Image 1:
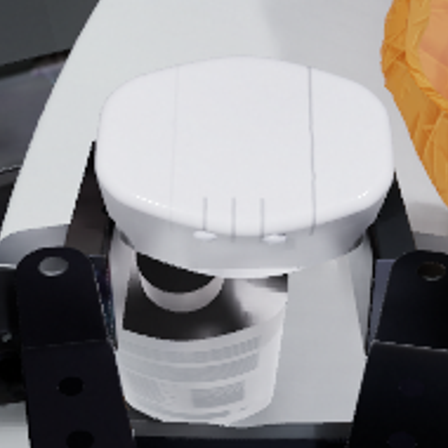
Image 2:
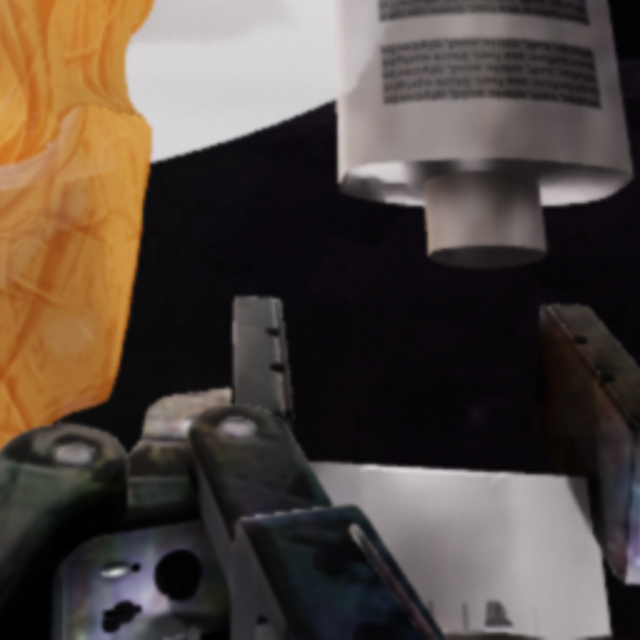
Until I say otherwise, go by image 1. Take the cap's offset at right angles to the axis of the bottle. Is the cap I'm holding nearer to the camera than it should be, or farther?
It's nearer than it should be.
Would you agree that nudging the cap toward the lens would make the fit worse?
Yes
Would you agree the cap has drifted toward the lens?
Yes
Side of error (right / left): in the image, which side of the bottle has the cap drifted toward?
Right
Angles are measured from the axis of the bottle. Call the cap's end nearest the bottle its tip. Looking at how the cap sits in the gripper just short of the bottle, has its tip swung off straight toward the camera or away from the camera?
Its tip has swung 1.6° away from the camera.
